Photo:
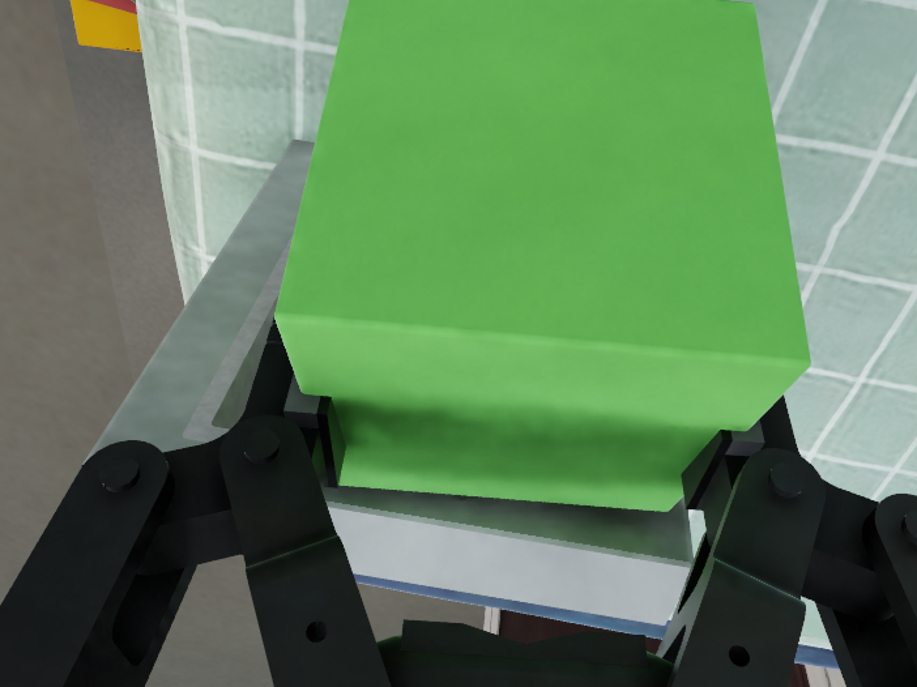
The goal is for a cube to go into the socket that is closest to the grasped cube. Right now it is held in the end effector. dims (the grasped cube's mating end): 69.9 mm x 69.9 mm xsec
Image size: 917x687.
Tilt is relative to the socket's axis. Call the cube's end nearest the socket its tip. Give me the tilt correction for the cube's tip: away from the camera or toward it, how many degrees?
Toward the camera, 22°

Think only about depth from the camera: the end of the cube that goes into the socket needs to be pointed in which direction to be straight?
Toward the camera

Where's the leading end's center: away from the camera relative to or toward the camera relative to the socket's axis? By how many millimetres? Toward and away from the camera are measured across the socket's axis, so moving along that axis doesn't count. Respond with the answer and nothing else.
toward, 14.6 mm

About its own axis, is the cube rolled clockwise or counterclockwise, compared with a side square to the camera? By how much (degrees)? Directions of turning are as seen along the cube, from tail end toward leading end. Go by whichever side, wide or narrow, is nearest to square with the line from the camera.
counterclockwise, 7 deg

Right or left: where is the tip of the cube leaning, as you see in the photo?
right

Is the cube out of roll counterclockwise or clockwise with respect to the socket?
counterclockwise

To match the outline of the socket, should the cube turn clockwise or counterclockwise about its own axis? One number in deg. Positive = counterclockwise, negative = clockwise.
-4
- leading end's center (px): (511,350)
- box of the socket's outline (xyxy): [210, 246, 544, 479]
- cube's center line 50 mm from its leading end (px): (537,222)
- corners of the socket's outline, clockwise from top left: (301,246), (544,288), (528,479), (210,425)
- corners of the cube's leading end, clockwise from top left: (379,211), (658,237), (669,515), (333,485)
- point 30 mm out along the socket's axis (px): (408,251)
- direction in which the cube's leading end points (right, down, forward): [-0.06, 0.47, 0.88]
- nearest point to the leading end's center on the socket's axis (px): (404,294)
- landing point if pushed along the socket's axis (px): (500,402)
